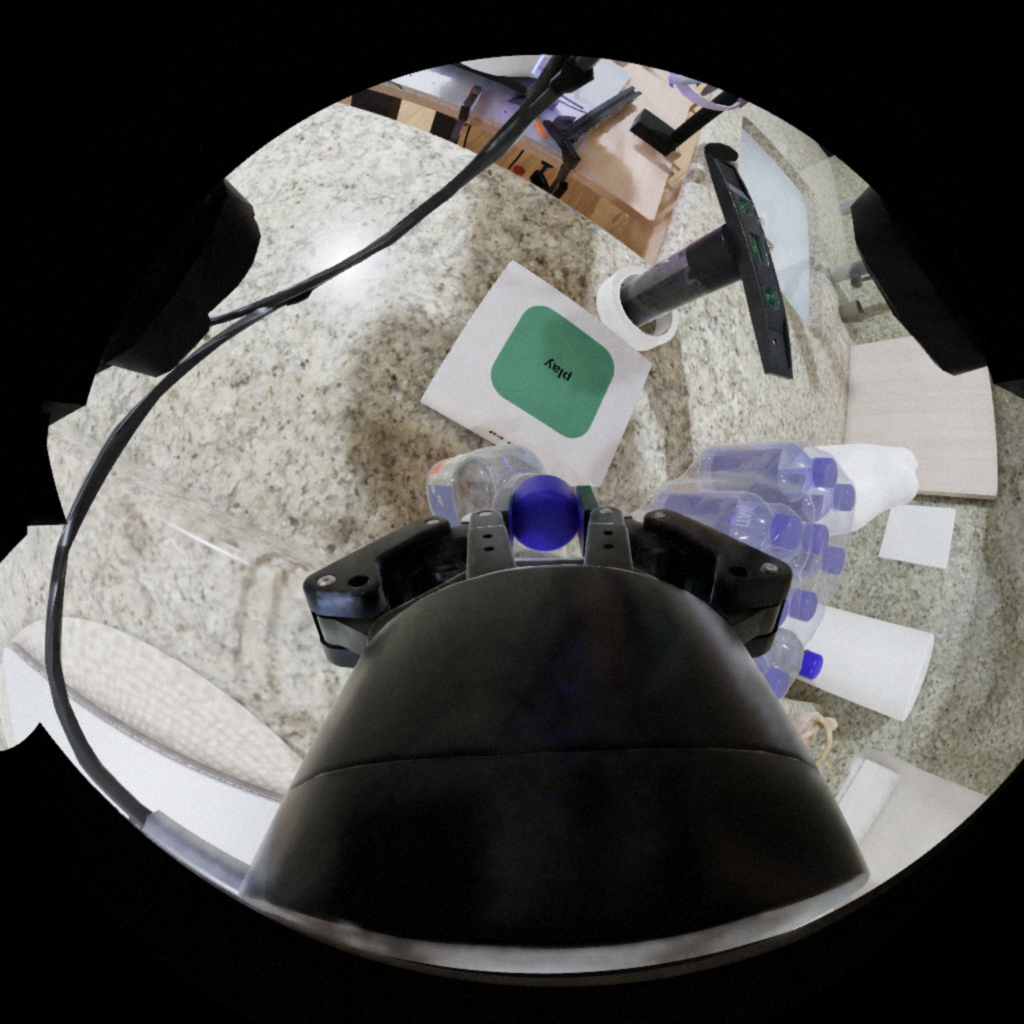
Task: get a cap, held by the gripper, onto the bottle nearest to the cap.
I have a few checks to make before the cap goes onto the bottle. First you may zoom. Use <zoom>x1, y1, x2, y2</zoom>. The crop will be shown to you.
<zoom>480, 460, 600, 580</zoom>
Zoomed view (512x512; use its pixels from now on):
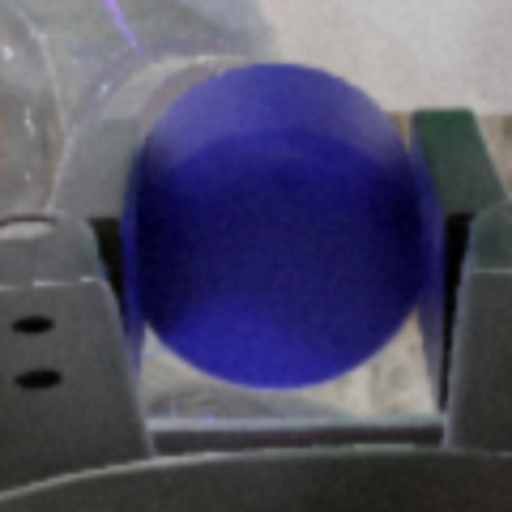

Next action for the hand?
Swing the cap's back end 28 deg toward the top of the picture and 20 deg to the far side, pivoting on its leading end. Move the cap 2 mm toward the top of the picture and 1 mm to the near side. Then push it straight on.

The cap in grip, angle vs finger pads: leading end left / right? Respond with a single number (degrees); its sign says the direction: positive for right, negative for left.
0
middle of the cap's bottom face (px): [273, 189]
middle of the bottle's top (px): [228, 165]
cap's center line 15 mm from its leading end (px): [277, 258]
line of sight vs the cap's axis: 29 deg
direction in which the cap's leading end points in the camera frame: [0.05, -0.49, 0.87]
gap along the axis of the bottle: 11 mm
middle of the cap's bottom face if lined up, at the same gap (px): [269, 169]
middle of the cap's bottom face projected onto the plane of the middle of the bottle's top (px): [232, 183]
